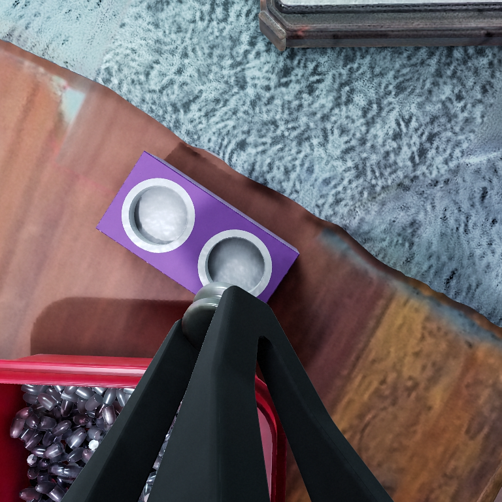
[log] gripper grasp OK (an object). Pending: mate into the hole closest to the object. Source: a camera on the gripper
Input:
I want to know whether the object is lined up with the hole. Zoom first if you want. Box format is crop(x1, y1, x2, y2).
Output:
crop(130, 190, 320, 380)
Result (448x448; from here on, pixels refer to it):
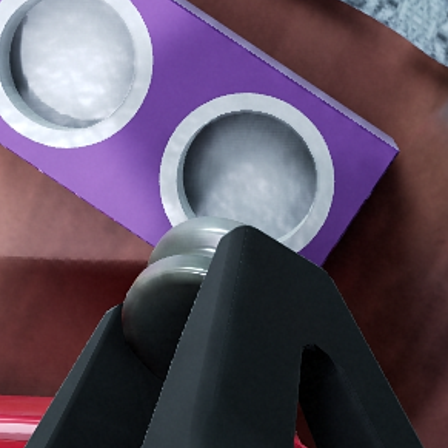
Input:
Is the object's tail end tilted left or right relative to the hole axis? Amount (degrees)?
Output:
10.4° left
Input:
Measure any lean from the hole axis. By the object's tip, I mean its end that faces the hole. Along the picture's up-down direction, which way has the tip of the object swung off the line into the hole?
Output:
Upward
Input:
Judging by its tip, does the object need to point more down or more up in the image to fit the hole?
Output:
down
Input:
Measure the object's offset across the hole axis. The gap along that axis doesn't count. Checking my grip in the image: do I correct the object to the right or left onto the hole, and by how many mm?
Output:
Left, 0.6 mm
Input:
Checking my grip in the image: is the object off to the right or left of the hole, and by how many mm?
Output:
Right, 0.6 mm
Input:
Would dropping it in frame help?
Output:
No
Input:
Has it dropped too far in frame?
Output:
Yes
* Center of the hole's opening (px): (246, 181)
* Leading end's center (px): (222, 278)
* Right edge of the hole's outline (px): (317, 181)
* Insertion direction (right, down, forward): [0.06, -0.07, 1.00]
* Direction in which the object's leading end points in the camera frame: [0.23, -0.46, 0.86]
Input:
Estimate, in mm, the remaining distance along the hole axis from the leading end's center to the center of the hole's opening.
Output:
Can't tell exactly when looking along the axis: probably 35 to 52 mm. A look from the side would help.
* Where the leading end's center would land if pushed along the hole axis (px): (251, 229)
